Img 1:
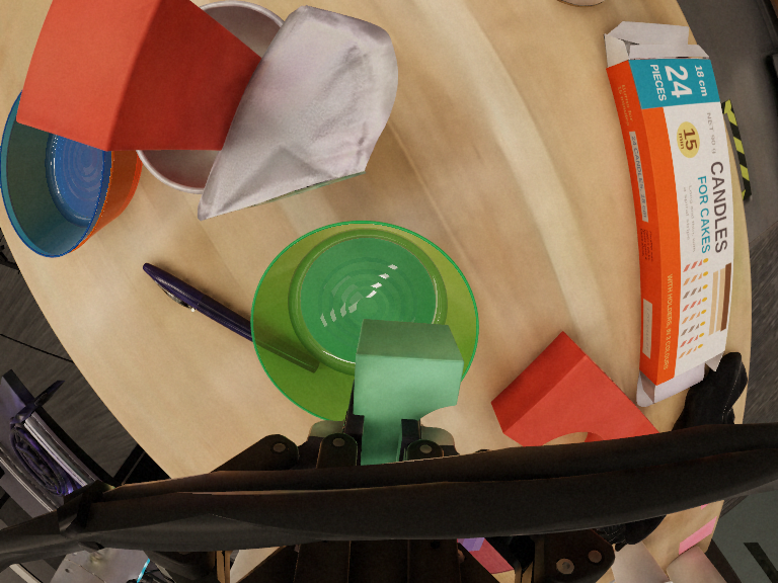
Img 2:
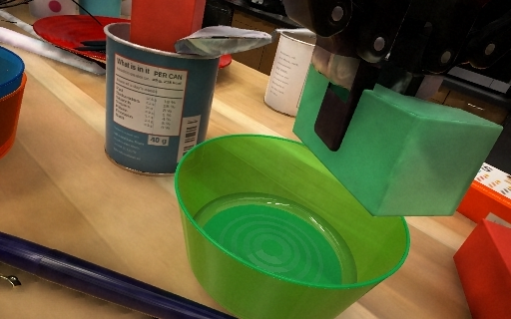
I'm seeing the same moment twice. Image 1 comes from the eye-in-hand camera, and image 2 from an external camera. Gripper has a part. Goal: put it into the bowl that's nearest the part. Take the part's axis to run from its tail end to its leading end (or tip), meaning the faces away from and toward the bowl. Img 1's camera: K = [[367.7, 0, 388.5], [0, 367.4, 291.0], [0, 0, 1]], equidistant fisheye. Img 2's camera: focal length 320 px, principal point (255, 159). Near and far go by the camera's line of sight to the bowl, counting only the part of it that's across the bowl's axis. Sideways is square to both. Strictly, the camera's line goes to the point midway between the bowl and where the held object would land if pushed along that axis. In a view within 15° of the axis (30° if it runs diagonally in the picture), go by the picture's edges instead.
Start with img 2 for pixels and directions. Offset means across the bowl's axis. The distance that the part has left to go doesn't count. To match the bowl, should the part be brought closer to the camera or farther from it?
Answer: Farther
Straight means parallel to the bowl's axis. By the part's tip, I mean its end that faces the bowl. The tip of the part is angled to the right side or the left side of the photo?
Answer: It is angled to the right side.
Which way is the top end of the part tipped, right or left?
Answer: It's tipped left.
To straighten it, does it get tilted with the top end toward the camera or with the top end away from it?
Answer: Top toward
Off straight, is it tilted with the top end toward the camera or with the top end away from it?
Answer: Top away
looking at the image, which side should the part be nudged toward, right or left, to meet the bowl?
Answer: left
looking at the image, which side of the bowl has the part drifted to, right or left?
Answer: right
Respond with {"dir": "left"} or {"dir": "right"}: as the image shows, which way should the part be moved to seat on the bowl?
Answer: {"dir": "left"}
